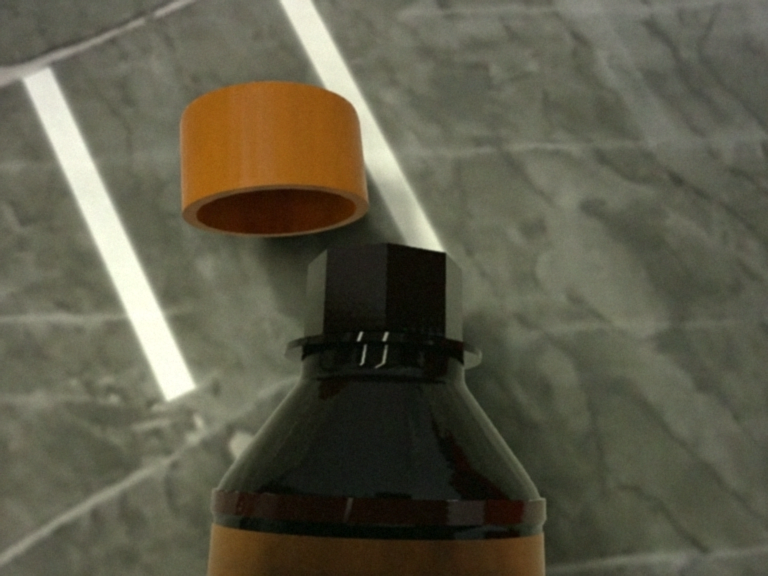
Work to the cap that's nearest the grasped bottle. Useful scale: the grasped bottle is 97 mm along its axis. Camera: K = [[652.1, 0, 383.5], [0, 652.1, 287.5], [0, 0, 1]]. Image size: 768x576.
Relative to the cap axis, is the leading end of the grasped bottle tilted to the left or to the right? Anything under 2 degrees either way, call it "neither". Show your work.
Leading end at (385, 266)
30 mm back along its center line: (379, 474)
If it were straight, that would be at (404, 472)
The difference has a component of 27.0 px to the left
At about 7.14 px/mm, that's 27.0 / 7.14 = 3.8 mm
Its rear end leans asin(3.8 / 30) = 7° that way, so its leading end points to the right
=> right
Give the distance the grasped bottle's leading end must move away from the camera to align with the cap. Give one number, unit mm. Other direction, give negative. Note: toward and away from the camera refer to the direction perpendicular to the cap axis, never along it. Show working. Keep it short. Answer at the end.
Leading end at (385, 266), cap at (277, 213)
Gap along the axis ≈ 10.0 mm
Pushed straight in, it lands at (379, 202)
Its miss has a component of 4.8 px nearer to the camera
Scale that way ≈ 1.86 px/mm
Offset = 4.8 / 1.86 = 2.6 mm
=> 2.6
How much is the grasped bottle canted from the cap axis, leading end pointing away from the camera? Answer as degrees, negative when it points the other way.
6
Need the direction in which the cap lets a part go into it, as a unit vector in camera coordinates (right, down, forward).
[-0.09, -0.98, 0.16]
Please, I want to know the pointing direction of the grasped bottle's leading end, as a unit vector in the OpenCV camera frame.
[0.03, -0.96, 0.27]
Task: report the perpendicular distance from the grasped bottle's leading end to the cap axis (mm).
15.8 mm
